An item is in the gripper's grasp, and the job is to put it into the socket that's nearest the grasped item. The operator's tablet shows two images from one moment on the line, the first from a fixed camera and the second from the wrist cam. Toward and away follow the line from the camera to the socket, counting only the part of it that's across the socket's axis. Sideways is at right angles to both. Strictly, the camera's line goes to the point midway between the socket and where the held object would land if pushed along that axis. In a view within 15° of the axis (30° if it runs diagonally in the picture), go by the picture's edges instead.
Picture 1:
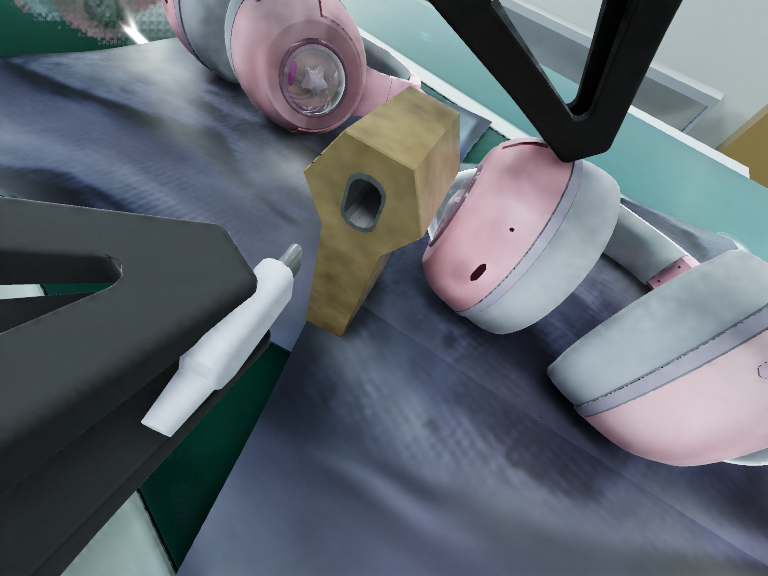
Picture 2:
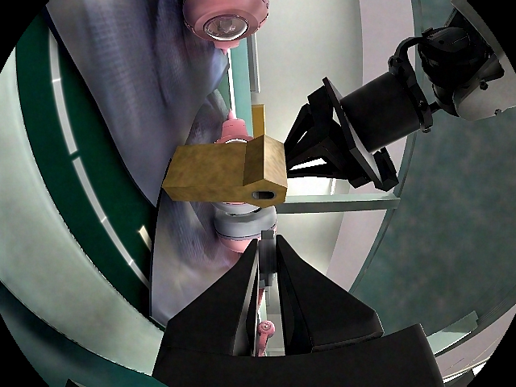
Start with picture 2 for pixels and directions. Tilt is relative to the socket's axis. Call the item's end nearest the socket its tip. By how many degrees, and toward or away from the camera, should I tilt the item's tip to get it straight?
5 degrees, away from the camera.
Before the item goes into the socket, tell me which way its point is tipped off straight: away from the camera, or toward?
Toward
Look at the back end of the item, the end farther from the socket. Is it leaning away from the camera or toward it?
Away
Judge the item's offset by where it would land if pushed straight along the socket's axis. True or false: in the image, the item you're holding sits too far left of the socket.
False
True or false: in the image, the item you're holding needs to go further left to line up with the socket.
True
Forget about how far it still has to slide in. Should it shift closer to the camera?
No
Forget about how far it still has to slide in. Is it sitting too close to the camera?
Yes
